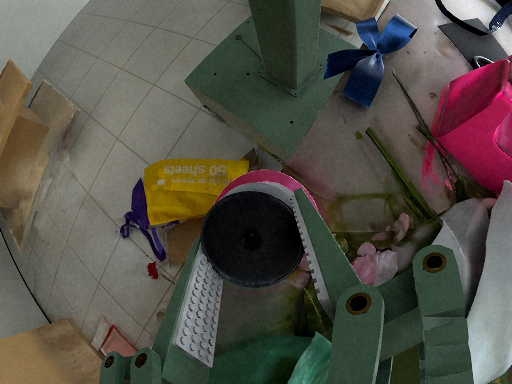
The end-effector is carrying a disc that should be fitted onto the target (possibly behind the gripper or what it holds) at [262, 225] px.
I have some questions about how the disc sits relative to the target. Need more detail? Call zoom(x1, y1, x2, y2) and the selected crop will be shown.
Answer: zoom(160, 140, 340, 320)
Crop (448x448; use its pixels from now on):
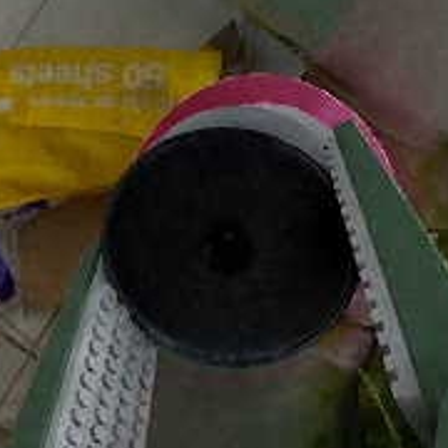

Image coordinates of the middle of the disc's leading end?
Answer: [240, 216]

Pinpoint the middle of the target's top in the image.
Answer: [254, 213]

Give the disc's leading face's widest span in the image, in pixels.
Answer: 222

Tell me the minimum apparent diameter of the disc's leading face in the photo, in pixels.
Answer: 206

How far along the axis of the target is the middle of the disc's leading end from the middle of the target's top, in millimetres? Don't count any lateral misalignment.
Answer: Hard to tell when looking along the axis: probably 21 to 39 mm. A look from the side would settle it.

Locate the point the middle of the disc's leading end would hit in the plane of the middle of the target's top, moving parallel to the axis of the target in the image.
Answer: [258, 214]

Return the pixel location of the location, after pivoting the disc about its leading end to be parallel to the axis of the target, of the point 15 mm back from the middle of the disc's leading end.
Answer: [229, 218]

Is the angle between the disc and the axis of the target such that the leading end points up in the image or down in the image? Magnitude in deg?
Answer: 19° up

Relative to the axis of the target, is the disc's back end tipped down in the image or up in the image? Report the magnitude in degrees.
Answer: 19° down

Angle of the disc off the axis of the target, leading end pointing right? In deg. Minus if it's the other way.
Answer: -2
